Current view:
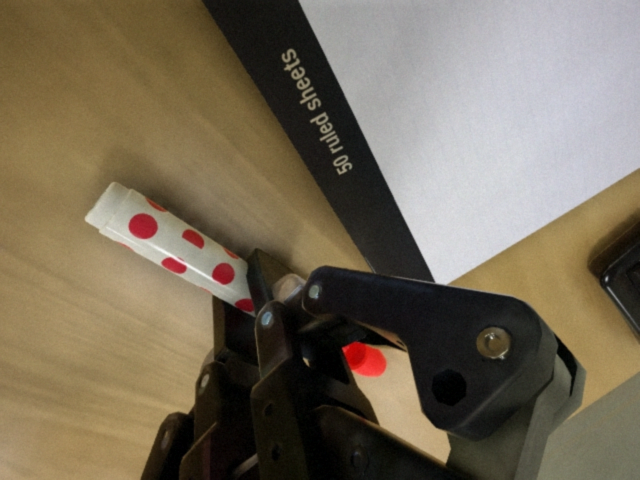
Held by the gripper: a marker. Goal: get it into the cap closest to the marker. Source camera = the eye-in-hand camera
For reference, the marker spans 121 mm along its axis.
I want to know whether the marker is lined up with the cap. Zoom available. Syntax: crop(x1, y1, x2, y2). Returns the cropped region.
crop(310, 310, 410, 410)
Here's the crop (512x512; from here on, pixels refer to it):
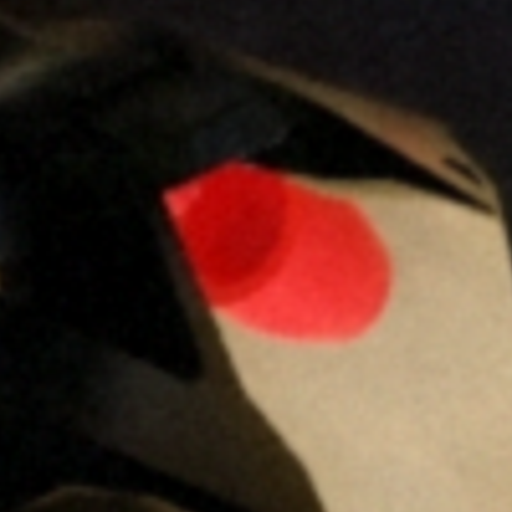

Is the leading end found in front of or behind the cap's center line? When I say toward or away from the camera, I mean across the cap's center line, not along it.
In front

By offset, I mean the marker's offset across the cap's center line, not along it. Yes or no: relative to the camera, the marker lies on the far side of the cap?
No

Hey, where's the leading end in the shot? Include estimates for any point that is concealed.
(180, 186)

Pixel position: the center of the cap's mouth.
(234, 219)

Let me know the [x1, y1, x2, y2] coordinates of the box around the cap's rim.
[183, 155, 287, 285]

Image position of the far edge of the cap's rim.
(193, 195)

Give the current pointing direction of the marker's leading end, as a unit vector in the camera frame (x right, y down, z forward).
[0.67, 0.53, 0.51]

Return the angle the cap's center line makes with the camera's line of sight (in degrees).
45

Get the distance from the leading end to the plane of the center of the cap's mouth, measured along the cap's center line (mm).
11.9

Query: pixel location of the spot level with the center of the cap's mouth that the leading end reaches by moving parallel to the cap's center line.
(257, 232)
